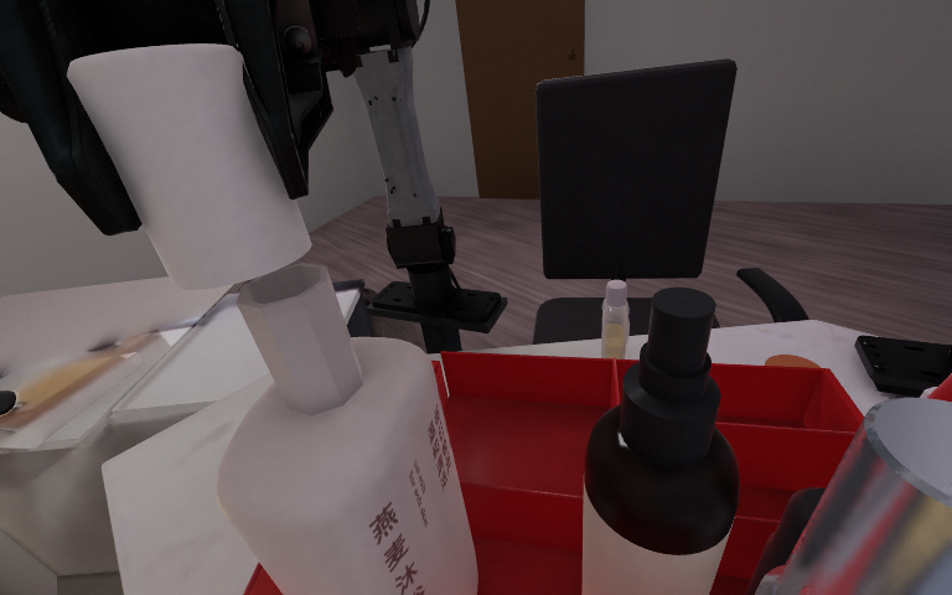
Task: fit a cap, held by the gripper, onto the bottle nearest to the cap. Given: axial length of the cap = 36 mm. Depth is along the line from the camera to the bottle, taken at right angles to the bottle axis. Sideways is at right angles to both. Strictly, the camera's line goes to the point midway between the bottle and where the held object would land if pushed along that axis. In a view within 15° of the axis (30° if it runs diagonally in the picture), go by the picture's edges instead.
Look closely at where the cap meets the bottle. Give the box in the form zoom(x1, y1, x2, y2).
zoom(0, 0, 470, 470)
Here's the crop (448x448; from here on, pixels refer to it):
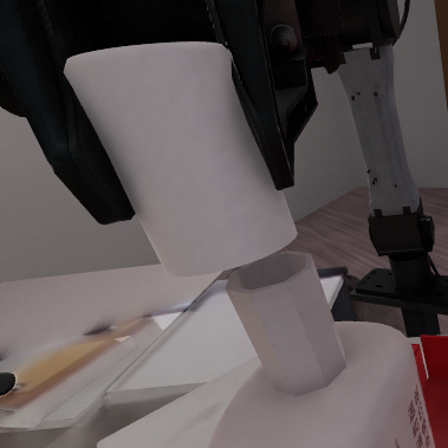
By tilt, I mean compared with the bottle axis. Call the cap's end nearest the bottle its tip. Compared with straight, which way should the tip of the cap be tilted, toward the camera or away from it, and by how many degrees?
Away from the camera, 3.5°
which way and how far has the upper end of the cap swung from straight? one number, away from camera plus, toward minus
+3.5°
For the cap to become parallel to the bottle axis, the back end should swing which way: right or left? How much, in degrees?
Left, 0.9°
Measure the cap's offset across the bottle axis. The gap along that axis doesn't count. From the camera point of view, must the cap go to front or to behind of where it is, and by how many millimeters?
To behind, 5.6 mm
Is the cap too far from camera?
No
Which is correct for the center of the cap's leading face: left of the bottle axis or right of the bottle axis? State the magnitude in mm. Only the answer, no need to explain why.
Left, 4.9 mm
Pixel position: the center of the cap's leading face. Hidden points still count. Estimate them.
[234, 248]
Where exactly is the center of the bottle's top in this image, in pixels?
[270, 270]
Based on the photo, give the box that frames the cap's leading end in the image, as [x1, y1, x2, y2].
[165, 226, 297, 276]
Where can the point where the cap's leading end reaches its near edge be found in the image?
[240, 266]
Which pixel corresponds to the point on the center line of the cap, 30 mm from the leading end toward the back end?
[168, 93]
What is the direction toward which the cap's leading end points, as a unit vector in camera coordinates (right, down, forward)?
[0.14, 0.88, 0.46]
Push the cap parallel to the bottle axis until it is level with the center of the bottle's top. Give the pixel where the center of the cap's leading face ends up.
[252, 286]
